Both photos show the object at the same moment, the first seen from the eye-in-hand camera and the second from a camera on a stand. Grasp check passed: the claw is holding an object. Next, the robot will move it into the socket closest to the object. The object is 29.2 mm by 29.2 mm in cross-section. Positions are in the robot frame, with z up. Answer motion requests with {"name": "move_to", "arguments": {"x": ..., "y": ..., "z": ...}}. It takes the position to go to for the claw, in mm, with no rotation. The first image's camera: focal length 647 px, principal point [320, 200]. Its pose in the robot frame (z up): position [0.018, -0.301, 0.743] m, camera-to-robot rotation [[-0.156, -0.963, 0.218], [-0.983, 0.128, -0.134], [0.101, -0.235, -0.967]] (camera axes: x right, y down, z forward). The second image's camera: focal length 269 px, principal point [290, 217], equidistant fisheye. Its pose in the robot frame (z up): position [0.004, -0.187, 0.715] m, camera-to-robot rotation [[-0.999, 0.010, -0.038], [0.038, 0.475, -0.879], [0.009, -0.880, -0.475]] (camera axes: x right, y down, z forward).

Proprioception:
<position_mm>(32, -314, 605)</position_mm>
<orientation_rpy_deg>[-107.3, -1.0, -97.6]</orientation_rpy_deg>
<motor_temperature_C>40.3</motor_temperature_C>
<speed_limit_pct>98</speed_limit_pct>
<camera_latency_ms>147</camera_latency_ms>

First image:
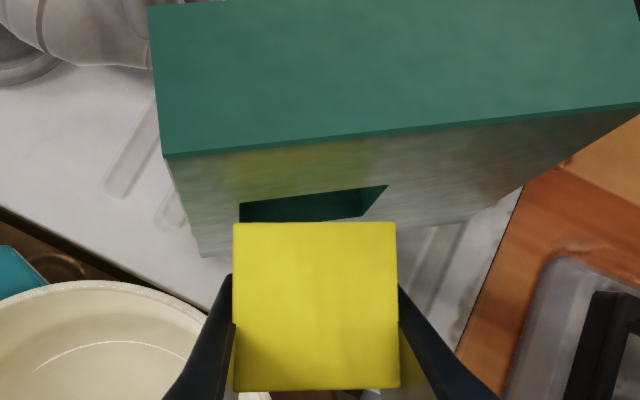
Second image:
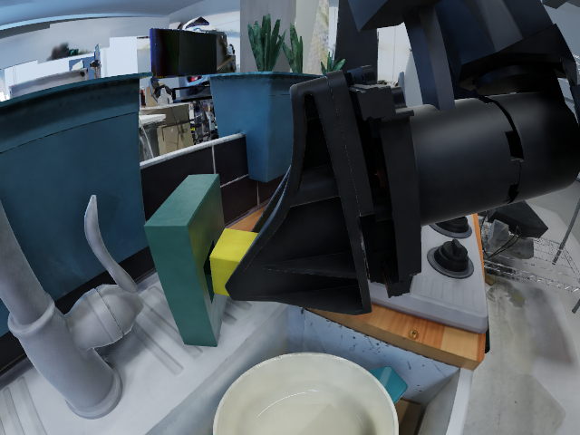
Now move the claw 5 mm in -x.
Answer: {"name": "move_to", "arguments": {"x": 27, "y": -314, "z": 605}}
